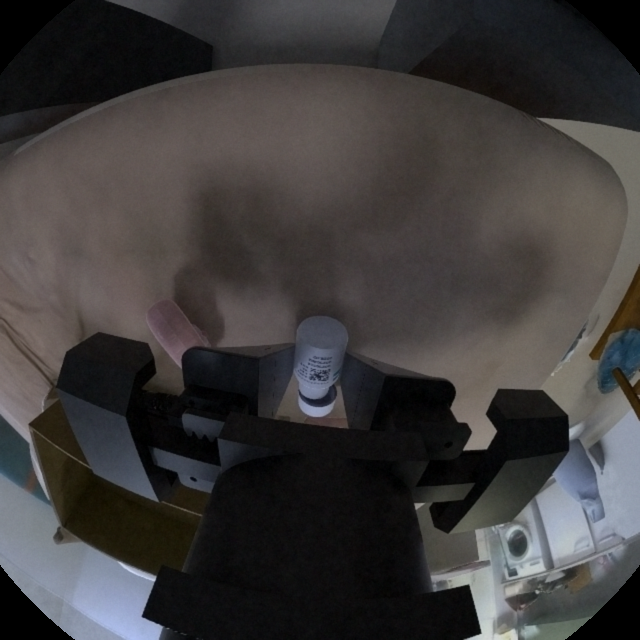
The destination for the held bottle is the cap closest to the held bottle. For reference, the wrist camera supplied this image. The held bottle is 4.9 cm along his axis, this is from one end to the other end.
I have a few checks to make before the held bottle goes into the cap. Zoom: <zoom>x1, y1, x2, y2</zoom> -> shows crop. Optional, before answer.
<zoom>280, 310, 390, 420</zoom>
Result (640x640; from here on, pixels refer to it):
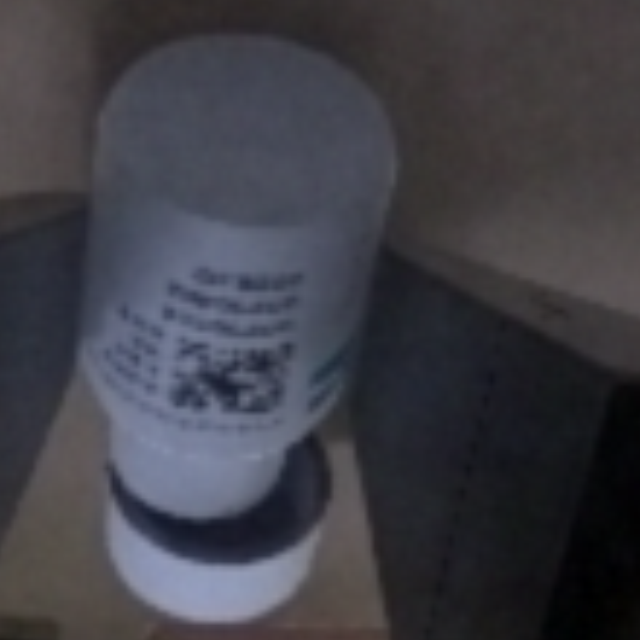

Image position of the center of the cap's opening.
(220, 472)

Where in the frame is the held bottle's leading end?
(196, 447)

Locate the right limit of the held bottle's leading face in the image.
(282, 460)

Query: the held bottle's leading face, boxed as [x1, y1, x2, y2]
[110, 380, 282, 518]

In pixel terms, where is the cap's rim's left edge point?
(124, 458)

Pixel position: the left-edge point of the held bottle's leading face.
(110, 433)

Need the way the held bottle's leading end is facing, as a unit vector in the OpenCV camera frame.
[-0.12, 0.77, 0.63]

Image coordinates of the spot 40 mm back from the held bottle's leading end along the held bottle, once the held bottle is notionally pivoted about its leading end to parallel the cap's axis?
(232, 179)

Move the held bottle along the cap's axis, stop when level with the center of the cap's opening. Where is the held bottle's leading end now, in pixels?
(195, 453)

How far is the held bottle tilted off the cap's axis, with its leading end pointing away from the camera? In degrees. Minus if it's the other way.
1

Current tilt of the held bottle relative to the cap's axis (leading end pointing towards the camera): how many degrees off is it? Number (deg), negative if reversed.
-1

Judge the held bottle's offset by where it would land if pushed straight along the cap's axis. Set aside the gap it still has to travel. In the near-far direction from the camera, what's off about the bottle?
It's too far from the camera.

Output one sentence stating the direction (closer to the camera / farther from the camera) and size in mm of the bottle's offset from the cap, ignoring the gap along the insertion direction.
The bottle is 2.2 mm farther from the camera.

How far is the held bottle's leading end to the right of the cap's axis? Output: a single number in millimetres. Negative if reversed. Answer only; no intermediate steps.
-3.0

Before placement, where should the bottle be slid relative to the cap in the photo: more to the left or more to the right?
It should be slid more to the right.
